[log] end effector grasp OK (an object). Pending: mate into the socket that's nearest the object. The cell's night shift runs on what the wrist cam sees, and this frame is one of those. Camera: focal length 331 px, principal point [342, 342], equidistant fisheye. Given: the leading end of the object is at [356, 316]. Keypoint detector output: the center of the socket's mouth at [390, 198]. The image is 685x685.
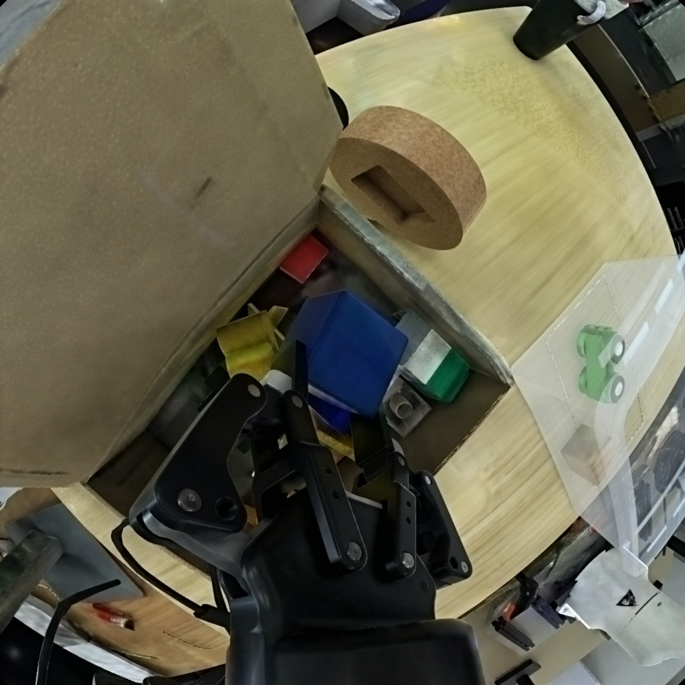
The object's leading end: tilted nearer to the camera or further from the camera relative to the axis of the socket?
Further

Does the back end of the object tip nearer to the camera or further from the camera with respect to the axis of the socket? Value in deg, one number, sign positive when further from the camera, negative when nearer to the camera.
-15

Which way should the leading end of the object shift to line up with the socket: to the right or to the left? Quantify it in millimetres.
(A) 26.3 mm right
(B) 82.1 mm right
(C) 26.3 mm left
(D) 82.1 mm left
C

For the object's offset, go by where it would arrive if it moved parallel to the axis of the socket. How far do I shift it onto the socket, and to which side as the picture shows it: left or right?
26.3 mm to the left

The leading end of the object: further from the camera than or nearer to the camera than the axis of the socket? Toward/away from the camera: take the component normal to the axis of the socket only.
Nearer

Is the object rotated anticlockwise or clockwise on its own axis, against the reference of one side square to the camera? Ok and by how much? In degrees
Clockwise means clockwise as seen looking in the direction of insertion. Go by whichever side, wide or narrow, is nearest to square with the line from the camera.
Clockwise, 28°
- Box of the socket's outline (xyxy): [349, 164, 436, 226]
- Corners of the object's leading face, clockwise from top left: [306, 296], [345, 286], [411, 338], [364, 337]
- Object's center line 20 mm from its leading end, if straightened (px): [335, 344]
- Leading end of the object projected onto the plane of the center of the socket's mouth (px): [429, 217]
